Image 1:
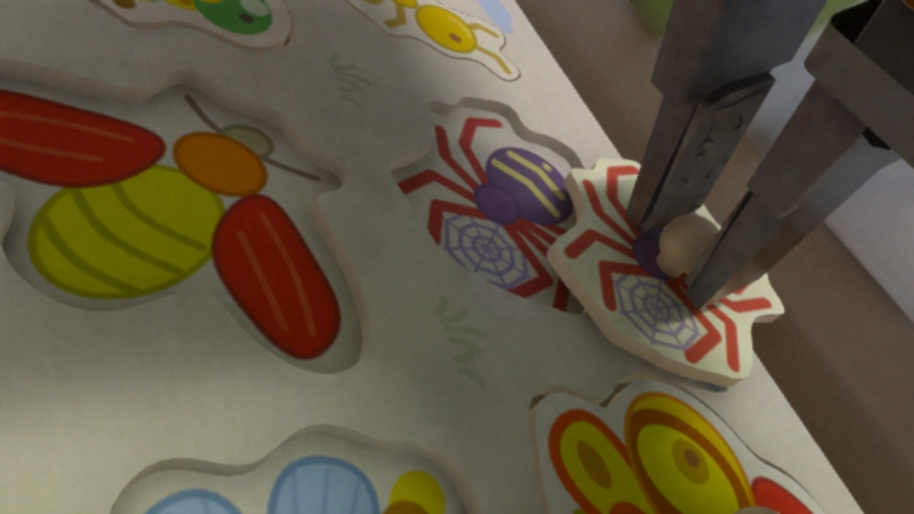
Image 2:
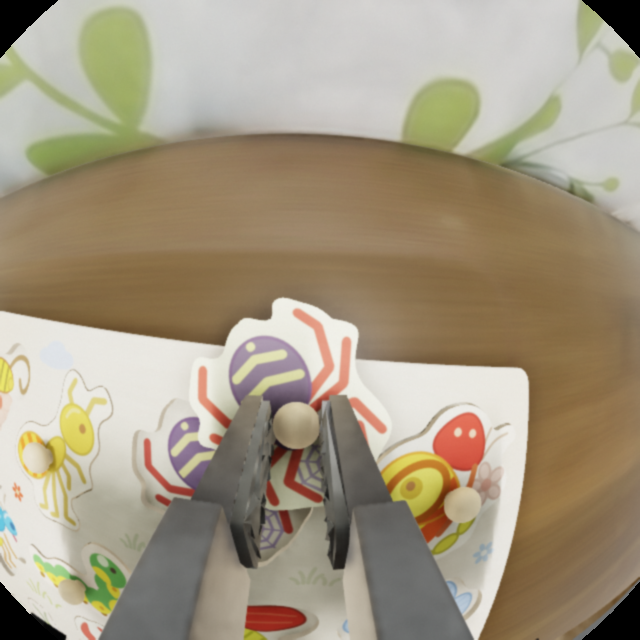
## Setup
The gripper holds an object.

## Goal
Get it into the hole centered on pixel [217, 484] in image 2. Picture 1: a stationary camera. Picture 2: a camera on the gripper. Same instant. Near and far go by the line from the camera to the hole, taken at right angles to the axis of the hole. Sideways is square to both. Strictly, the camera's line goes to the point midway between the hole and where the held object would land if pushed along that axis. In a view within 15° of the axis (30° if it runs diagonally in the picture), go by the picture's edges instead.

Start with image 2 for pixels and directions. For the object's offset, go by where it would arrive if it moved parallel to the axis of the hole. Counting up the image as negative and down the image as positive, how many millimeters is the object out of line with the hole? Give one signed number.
-26 mm
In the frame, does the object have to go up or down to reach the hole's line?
It has to go down in the frame.
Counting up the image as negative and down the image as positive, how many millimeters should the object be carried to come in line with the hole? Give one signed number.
+26 mm
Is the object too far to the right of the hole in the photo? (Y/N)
Y
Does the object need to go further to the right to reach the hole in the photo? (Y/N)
N
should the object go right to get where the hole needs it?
no
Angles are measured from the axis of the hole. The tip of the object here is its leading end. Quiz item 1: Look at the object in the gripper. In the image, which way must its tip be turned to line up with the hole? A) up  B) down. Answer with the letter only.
B
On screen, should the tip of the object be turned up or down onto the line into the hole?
down
